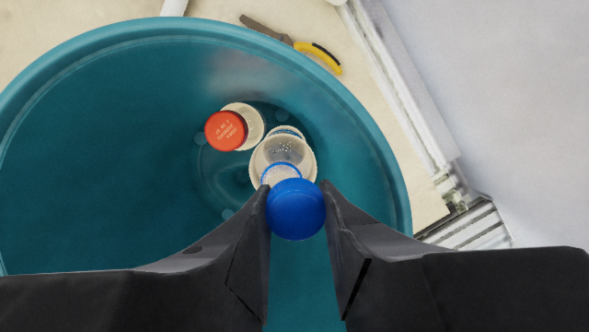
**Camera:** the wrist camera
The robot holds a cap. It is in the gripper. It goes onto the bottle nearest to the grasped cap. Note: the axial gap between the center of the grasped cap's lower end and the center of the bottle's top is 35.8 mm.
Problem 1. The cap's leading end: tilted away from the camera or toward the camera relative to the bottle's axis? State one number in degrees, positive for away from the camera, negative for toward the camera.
-8

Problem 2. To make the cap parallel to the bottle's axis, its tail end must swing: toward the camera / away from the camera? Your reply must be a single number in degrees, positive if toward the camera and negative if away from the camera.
8

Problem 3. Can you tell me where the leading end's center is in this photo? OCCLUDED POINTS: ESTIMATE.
(295, 203)

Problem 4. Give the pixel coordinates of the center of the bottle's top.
(281, 188)

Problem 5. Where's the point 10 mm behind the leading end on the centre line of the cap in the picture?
(295, 213)

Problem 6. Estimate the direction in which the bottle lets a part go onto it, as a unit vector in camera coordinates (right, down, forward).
[-0.02, -0.20, 0.98]

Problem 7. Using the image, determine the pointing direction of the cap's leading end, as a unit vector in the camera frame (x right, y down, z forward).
[-0.02, -0.34, 0.94]

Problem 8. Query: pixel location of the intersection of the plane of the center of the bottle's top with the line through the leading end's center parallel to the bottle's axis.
(293, 185)
